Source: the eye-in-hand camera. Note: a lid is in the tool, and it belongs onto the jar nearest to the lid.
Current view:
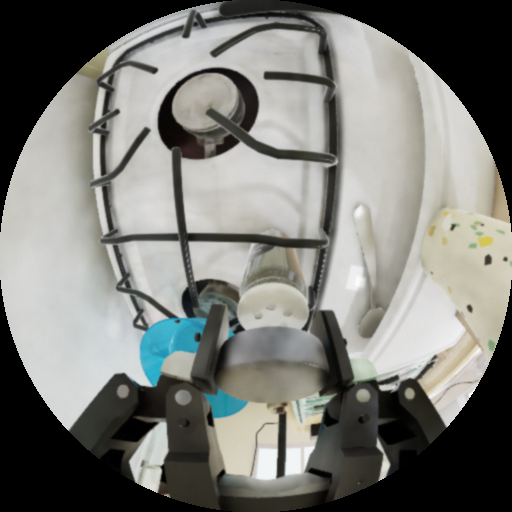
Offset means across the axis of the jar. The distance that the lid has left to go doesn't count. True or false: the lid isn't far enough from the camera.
True
